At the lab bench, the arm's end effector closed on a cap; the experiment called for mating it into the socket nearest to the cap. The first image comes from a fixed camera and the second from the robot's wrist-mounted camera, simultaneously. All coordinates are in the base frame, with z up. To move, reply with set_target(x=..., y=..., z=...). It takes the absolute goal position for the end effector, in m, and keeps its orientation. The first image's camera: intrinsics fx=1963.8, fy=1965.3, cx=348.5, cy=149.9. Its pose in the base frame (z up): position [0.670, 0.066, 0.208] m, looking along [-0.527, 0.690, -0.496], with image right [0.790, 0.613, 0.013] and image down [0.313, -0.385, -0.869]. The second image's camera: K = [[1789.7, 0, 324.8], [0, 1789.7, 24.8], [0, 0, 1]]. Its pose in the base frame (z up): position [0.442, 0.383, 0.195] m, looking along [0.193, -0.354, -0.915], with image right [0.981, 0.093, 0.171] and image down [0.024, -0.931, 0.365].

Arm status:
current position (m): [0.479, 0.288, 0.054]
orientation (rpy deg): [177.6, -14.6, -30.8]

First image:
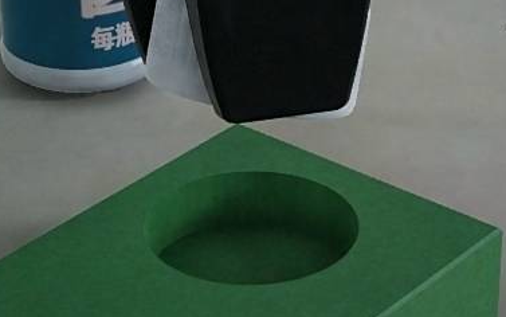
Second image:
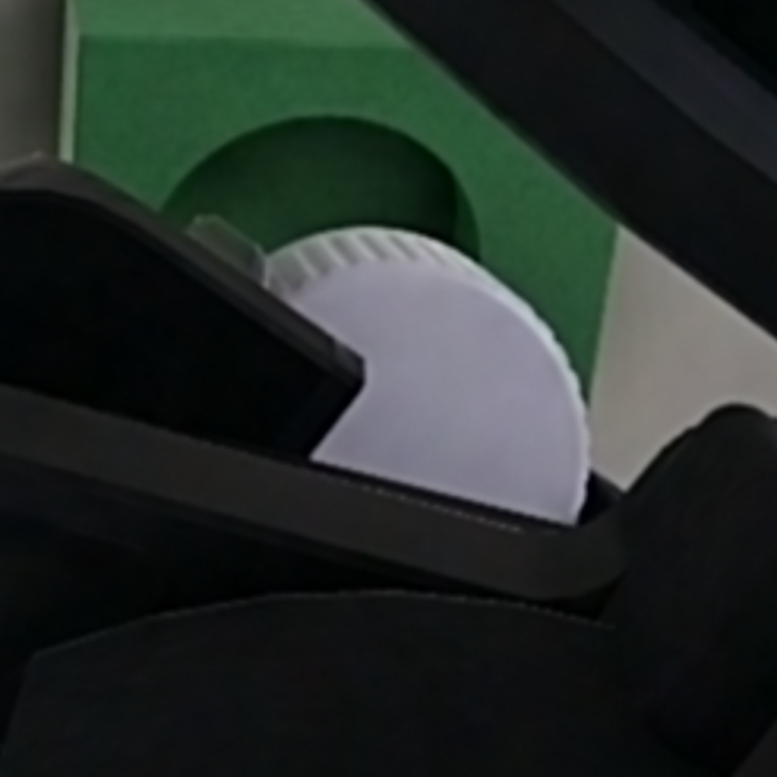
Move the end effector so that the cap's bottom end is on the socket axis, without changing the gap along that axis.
set_target(x=0.479, y=0.288, z=0.054)
